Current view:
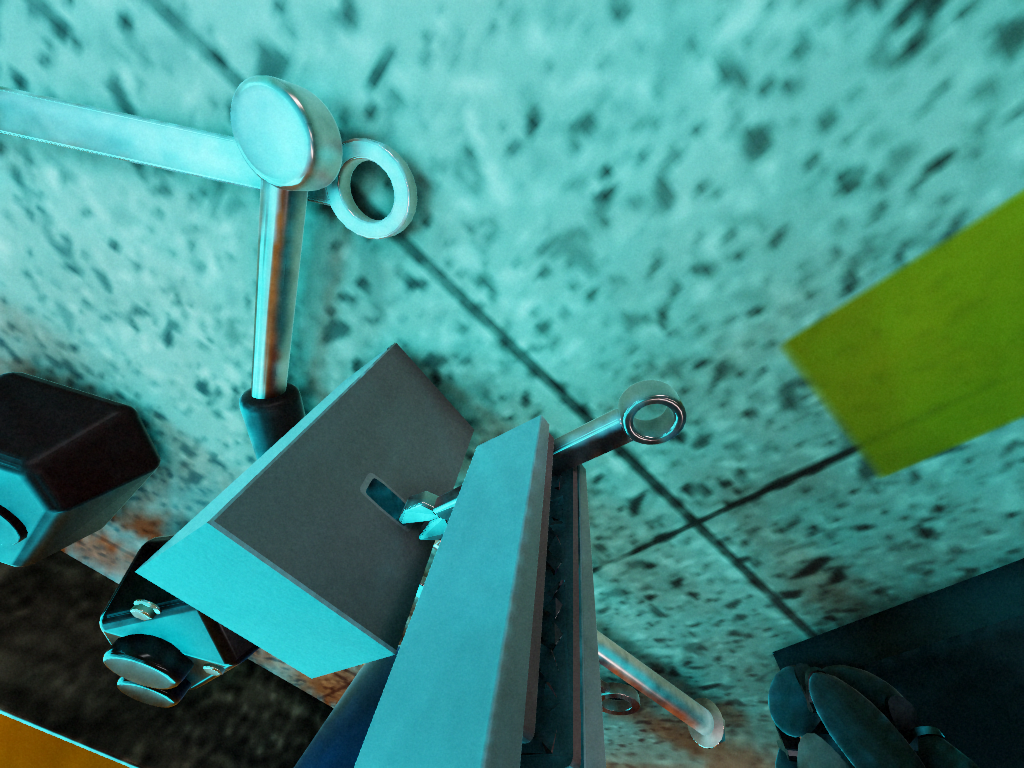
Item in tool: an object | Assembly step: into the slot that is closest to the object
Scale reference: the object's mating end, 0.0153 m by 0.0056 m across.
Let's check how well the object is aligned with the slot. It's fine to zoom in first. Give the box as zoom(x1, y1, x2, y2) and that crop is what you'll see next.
zoom(310, 460, 490, 640)
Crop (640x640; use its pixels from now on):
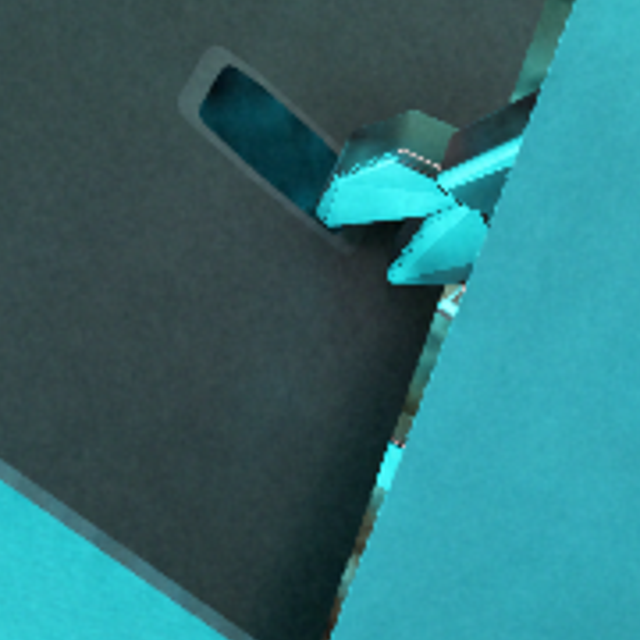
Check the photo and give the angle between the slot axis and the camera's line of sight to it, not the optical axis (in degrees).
44
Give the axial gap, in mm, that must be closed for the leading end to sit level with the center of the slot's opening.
1.2 mm
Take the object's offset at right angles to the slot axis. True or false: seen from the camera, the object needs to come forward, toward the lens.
True
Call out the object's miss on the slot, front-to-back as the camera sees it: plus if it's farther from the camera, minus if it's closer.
+3.3 mm
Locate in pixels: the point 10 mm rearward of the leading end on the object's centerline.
(451, 187)
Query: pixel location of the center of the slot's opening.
(284, 149)
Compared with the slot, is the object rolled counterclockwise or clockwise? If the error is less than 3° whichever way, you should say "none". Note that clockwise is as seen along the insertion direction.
none
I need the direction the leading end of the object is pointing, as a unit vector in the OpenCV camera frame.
[-0.80, 0.47, 0.37]
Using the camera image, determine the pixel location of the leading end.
(362, 229)
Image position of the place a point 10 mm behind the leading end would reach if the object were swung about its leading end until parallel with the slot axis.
(451, 188)
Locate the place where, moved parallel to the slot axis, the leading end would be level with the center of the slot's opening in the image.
(352, 234)
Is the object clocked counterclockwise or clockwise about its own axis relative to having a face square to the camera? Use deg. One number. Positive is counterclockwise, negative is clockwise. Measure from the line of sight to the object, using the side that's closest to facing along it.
+36
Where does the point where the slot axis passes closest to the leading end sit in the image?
(294, 143)
